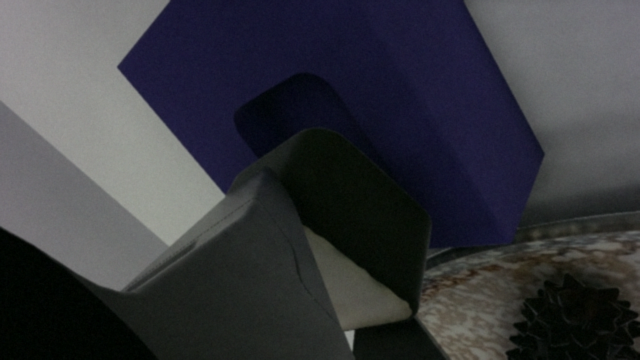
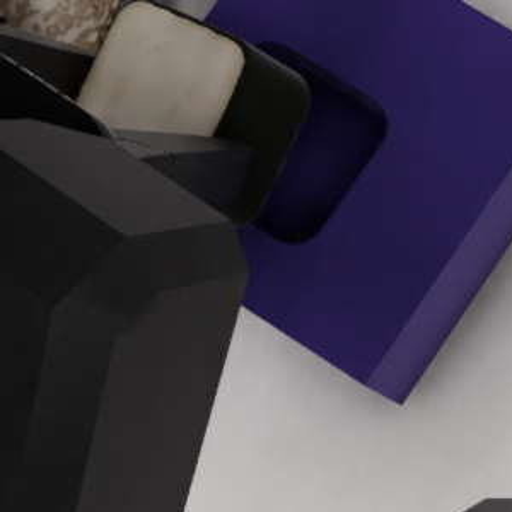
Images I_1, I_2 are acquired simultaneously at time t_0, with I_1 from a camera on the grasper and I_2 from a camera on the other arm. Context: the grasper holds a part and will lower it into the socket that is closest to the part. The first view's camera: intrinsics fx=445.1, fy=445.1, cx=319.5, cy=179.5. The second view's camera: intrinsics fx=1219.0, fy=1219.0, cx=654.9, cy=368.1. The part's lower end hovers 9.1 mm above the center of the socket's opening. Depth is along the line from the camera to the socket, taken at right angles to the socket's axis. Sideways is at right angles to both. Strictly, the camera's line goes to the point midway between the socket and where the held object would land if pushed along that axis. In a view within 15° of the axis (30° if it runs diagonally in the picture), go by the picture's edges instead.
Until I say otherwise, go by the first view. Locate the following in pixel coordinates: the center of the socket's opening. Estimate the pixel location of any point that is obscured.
(312, 158)
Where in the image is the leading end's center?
(330, 201)
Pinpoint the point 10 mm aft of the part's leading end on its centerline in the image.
(318, 233)
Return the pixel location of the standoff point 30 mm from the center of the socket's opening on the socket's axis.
(243, 237)
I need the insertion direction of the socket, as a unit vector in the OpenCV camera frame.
[0.52, -0.62, 0.58]
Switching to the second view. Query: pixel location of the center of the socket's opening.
(281, 140)
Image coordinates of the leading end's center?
(222, 132)
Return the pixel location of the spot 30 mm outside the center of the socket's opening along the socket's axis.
(232, 92)
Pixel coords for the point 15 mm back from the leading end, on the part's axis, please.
(179, 111)
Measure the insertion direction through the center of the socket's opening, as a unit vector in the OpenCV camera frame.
[0.05, 0.17, 0.98]
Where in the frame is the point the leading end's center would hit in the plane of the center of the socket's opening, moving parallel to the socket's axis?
(237, 145)
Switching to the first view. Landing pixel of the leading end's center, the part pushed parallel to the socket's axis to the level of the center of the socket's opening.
(347, 178)
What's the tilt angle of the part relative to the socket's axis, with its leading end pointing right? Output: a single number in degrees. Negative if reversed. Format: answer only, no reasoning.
-14
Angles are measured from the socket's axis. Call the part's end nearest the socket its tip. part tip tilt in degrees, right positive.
-14
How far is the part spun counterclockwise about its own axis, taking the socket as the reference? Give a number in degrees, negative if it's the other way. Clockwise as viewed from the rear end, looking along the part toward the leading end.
+5
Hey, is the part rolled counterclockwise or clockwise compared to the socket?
counterclockwise
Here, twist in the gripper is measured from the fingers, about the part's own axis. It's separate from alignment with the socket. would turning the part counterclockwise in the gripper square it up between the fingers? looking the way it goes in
no
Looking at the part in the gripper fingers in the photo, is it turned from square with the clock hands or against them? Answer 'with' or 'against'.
against
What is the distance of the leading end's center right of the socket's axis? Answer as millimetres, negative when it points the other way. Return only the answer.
+11
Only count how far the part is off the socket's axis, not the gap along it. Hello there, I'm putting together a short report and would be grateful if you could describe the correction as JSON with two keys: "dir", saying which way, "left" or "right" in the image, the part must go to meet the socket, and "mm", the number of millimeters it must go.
{"dir": "left", "mm": 11}
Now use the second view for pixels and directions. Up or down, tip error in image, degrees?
Up 2°
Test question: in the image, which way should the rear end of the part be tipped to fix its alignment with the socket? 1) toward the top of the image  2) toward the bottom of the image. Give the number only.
1
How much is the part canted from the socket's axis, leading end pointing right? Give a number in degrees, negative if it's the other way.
+15
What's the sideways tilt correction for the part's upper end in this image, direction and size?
Right, 15°
